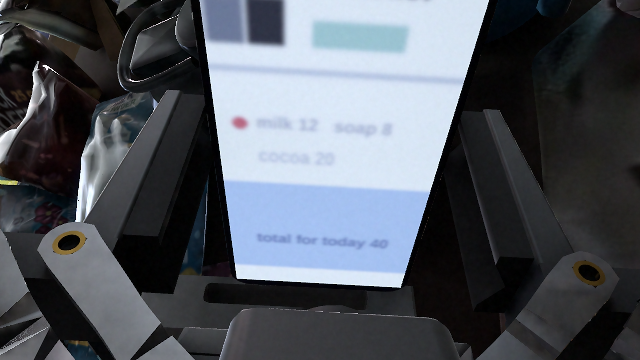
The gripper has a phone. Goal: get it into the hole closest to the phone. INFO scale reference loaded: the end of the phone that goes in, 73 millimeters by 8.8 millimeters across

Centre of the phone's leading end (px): (318, 281)
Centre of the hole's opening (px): (286, 296)
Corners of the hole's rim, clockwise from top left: (206, 282), (368, 290), (369, 310), (201, 302)
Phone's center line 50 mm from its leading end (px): (325, 203)
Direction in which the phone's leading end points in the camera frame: [-0.05, 0.69, 0.72]
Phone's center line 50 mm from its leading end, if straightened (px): (324, 201)
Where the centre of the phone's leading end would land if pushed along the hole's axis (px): (317, 303)
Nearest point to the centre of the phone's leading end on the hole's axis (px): (286, 273)
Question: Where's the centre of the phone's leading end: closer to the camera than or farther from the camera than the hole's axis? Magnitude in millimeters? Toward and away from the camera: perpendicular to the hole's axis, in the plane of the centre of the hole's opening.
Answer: Closer, 3.6 mm
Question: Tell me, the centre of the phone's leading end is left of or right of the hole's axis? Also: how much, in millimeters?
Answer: Right, 13.8 mm
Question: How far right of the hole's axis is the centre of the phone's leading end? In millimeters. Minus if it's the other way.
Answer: 13.8
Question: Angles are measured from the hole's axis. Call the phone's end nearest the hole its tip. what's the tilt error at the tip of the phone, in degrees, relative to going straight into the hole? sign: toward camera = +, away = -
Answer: -2°
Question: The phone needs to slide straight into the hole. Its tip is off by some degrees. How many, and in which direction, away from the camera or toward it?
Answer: 2 degrees, away from the camera.
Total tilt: 2°
